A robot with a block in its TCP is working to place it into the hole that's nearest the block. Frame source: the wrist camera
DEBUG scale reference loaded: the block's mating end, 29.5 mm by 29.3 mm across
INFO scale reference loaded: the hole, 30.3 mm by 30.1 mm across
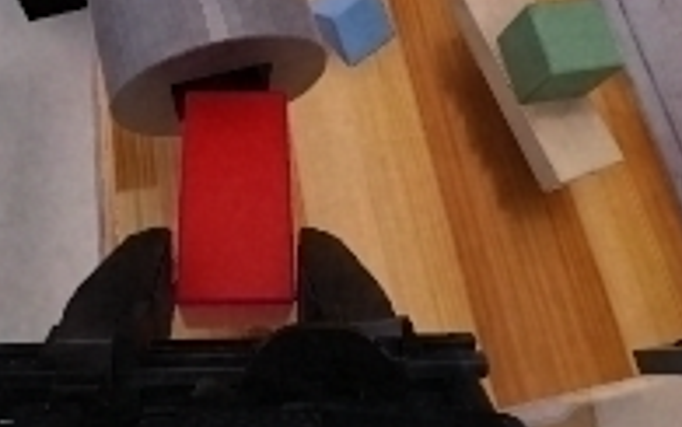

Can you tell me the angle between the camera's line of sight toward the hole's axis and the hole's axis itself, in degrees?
68
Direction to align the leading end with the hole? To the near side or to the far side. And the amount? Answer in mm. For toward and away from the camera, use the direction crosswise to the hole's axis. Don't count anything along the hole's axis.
Can't tell exactly from this view: somewhere between 6.0 mm to the near side and 7.0 mm to the far side. A closer look or another angle would help.
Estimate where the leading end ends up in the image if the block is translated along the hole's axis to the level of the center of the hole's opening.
(230, 95)
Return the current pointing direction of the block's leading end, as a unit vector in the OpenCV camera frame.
[-0.03, -0.85, 0.53]
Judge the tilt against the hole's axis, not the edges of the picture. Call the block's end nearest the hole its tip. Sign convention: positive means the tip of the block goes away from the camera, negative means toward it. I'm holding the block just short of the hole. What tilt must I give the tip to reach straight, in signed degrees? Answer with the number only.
-10
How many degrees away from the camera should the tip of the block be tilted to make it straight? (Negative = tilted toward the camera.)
-10°
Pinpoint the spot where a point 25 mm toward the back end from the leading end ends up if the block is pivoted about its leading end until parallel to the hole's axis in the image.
(258, 191)
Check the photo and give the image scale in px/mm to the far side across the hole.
1.2
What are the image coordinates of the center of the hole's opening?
(222, 93)
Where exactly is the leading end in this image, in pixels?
(236, 115)
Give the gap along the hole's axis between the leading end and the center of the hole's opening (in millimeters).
6.9
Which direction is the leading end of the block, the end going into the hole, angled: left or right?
right
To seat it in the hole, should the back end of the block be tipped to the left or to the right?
right
